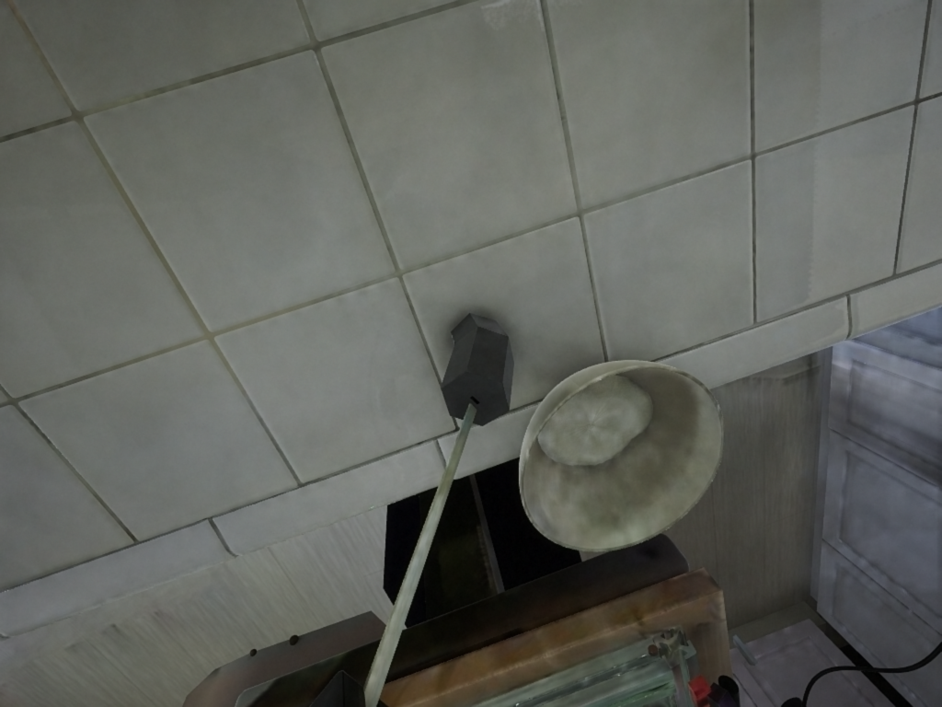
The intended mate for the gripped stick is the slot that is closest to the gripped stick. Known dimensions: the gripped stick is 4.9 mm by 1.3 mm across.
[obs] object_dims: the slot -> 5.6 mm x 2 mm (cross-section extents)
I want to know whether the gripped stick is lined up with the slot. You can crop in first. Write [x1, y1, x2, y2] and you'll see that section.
[430, 360, 530, 460]
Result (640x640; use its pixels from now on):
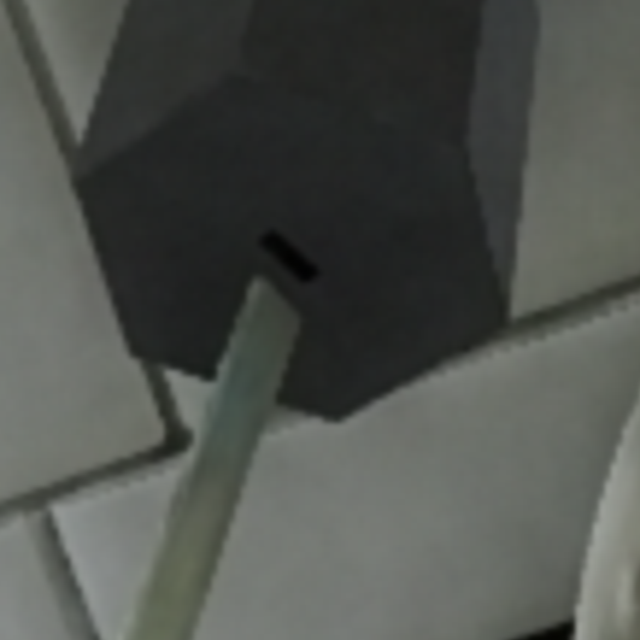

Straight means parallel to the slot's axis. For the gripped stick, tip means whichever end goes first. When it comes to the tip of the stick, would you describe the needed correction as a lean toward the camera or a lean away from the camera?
Toward

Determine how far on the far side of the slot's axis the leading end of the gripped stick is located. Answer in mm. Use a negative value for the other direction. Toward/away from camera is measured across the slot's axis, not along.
1.8

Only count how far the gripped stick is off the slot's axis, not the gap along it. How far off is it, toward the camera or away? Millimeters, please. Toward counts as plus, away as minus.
-1.8 mm

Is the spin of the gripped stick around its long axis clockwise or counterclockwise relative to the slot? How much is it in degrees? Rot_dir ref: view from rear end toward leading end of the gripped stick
Unclear from this view: somewhere between 13° clockwise and 16° counterclockwise. A closer look or another angle would help.

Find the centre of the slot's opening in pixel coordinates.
(288, 256)

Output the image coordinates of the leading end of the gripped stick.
(276, 301)

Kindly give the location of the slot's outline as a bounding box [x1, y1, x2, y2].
[255, 228, 322, 284]

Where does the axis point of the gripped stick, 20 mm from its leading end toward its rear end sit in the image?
(216, 469)

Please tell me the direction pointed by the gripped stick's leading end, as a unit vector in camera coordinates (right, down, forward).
[0.21, -0.48, 0.85]

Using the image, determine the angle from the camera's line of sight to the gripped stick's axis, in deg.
38

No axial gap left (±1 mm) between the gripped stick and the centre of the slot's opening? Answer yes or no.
No

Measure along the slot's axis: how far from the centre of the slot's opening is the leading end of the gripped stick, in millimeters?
3.3 mm

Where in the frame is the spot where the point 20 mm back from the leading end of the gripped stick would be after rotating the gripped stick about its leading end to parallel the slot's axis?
(236, 489)

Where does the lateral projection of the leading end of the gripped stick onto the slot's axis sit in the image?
(283, 285)
